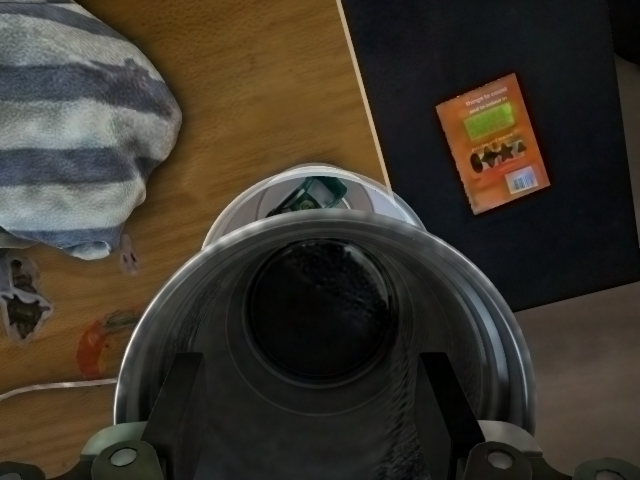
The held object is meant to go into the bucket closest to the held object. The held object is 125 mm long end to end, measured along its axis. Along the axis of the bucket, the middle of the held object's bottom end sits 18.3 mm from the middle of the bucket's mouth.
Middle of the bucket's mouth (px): (317, 290)
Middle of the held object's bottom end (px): (319, 307)
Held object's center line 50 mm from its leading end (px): (322, 335)
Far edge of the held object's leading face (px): (320, 377)
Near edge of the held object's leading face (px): (317, 235)
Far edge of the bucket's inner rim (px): (319, 394)
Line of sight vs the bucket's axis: 20°
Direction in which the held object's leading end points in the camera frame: [-0.02, -0.09, 1.00]
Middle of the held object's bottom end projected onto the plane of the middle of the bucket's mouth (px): (318, 293)
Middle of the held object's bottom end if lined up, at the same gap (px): (317, 304)
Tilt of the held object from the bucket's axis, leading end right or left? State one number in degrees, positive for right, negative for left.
-1
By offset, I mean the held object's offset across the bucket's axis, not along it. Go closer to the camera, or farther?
Closer.
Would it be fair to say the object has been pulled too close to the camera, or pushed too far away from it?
pushed
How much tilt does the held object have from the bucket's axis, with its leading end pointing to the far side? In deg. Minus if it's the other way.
10
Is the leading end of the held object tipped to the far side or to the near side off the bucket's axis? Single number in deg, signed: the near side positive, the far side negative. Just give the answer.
-10
